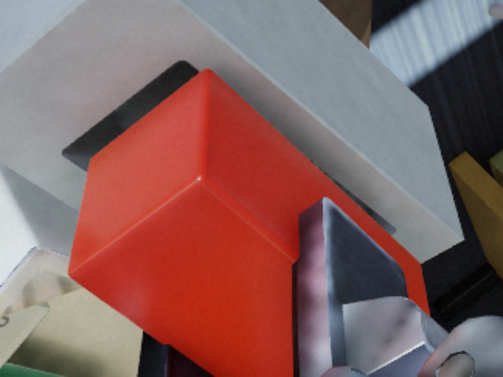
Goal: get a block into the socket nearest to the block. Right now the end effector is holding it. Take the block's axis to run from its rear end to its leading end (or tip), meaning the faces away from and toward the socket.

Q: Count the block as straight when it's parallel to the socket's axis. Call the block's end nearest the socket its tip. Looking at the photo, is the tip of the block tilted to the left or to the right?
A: To the right.
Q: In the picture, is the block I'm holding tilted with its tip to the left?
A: No
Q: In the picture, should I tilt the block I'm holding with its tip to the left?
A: Yes
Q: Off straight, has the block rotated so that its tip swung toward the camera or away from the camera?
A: Away from the camera
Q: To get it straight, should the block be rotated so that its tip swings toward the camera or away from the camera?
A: Toward the camera
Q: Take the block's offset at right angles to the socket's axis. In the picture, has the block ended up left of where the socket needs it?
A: No
